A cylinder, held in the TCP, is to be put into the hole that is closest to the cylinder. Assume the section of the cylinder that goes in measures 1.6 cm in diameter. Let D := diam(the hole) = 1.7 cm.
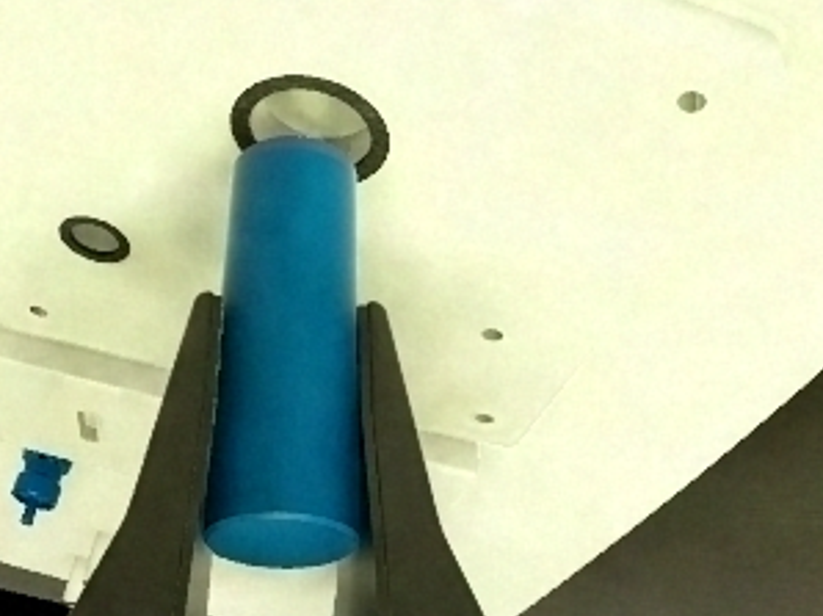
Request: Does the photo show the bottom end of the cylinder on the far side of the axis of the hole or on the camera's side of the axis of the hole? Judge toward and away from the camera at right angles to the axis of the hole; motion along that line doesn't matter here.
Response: Camera's side
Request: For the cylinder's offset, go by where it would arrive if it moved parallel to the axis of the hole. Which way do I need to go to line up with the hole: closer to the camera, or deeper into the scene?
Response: Deeper into the scene.
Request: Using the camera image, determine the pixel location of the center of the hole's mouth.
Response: (309, 135)
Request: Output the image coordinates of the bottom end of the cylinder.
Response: (293, 175)
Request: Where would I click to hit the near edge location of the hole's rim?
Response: (320, 92)
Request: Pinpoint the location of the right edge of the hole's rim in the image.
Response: (369, 151)
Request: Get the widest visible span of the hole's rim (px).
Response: 125 px
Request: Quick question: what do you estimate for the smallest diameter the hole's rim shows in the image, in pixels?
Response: 84 px
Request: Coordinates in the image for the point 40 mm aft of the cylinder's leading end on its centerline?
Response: (285, 464)
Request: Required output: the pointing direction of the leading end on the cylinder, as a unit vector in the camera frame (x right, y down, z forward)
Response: [0.02, -0.85, 0.52]
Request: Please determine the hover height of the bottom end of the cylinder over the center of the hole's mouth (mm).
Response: 10.7 mm
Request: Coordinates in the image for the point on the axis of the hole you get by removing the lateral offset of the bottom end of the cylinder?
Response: (293, 193)
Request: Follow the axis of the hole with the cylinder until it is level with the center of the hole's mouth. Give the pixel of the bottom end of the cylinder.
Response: (309, 117)
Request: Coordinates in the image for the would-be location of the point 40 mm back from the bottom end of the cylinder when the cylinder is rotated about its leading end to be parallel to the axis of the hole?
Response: (220, 457)
